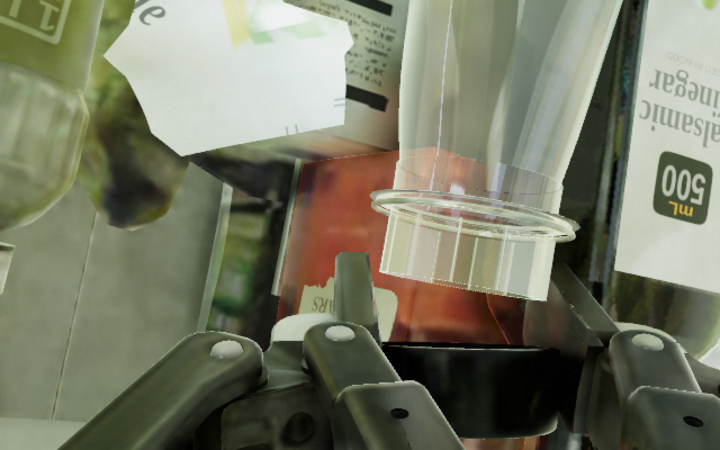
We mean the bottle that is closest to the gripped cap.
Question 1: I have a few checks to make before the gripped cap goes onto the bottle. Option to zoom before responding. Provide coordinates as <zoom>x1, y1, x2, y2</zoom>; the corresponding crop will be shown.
<zoom>320, 100, 670, 450</zoom>
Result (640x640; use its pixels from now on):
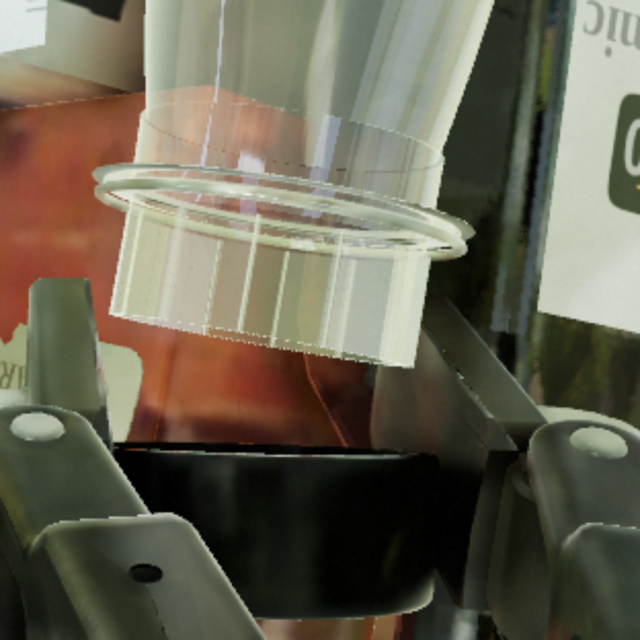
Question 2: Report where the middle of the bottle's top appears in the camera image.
x=256, y=340
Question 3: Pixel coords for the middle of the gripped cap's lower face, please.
x=252, y=447
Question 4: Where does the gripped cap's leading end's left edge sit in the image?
x=74, y=441
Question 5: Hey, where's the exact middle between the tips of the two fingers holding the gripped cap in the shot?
x=228, y=350
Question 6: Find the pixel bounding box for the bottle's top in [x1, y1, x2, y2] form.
[109, 312, 409, 367]
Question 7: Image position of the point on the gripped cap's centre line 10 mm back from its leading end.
x=251, y=537
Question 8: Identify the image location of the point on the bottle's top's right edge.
x=410, y=367
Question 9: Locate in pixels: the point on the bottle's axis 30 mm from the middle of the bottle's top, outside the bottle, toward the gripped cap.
x=211, y=605
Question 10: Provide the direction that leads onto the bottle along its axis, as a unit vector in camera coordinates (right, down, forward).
[0.18, -0.98, 0.09]
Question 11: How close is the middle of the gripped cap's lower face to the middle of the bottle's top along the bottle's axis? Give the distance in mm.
12 mm
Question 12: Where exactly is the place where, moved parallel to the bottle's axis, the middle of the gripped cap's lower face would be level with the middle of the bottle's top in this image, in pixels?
x=270, y=342
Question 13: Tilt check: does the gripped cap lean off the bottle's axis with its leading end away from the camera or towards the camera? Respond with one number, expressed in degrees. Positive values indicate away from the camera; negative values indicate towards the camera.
1
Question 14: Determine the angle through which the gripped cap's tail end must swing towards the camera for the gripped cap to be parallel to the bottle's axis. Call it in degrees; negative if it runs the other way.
-1
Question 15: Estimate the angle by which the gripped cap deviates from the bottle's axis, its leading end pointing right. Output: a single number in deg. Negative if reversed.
-9
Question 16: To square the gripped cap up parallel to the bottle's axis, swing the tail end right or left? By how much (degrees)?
9 deg left
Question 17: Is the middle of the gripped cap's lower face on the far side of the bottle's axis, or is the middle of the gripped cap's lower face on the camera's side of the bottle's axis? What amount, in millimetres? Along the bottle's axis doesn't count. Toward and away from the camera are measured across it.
Hard to tell from this view: probably between 23 mm to the camera's side and 7 mm to the far side. A closer look or another angle would help.
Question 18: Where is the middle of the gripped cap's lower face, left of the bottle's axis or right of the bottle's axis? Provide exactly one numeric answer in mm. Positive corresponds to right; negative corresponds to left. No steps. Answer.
2
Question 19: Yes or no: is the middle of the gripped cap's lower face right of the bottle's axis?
Yes
